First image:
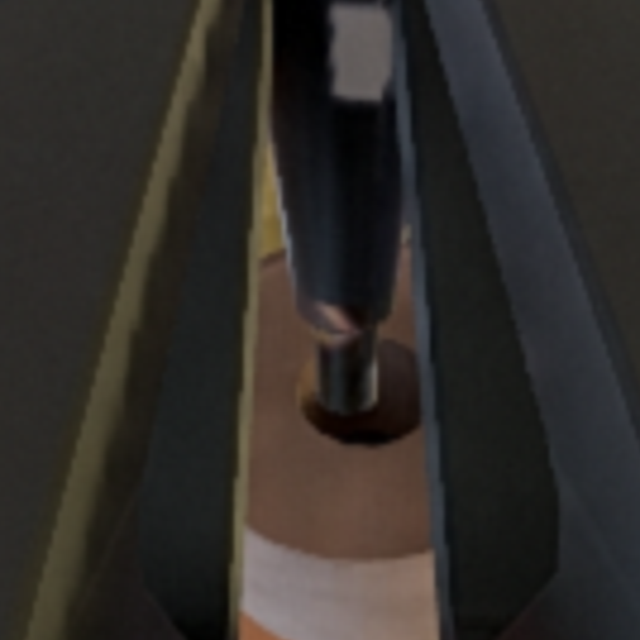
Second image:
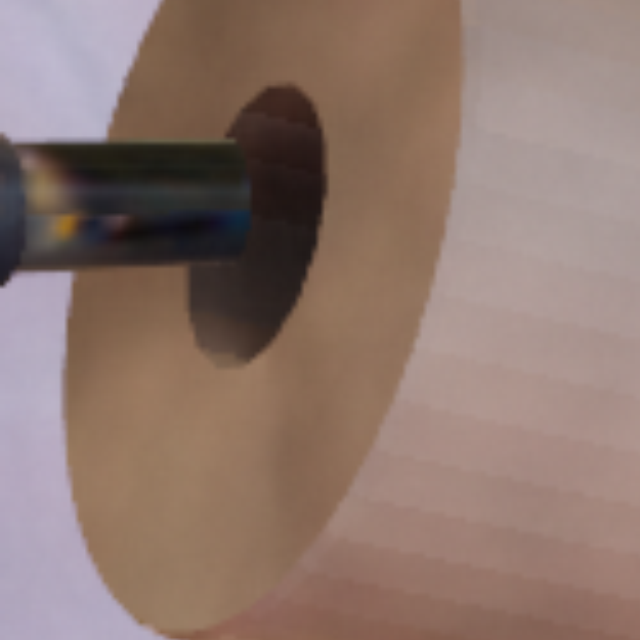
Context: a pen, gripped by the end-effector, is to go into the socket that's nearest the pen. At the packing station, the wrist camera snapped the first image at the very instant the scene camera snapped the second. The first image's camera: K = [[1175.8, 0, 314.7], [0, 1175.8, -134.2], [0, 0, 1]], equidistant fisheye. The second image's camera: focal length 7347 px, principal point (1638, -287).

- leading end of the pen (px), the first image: (347, 395)
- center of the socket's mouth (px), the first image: (365, 390)
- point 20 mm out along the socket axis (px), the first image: (364, 271)
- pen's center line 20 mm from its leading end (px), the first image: (344, 227)
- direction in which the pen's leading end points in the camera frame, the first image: [0.03, 0.95, 0.30]
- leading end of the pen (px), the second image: (234, 201)
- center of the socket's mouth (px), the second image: (255, 225)
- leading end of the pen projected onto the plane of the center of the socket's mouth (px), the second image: (284, 213)
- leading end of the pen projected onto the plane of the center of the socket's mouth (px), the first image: (347, 408)
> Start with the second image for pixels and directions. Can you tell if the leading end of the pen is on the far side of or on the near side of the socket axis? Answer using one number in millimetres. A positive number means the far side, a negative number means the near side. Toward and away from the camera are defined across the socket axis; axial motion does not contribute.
-2.6
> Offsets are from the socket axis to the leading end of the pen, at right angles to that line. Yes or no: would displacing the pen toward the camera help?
No
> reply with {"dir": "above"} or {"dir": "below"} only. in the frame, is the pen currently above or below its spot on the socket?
{"dir": "above"}
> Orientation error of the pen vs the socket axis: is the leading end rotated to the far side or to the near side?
near side
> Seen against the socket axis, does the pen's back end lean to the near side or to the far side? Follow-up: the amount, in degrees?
9° to the far side
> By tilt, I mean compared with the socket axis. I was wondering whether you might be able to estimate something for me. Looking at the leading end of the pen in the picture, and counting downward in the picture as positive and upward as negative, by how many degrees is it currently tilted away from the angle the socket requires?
-13°
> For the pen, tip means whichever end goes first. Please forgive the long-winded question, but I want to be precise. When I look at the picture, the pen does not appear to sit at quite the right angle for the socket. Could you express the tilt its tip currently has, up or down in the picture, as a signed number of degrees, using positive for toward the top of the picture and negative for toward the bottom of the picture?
+13°
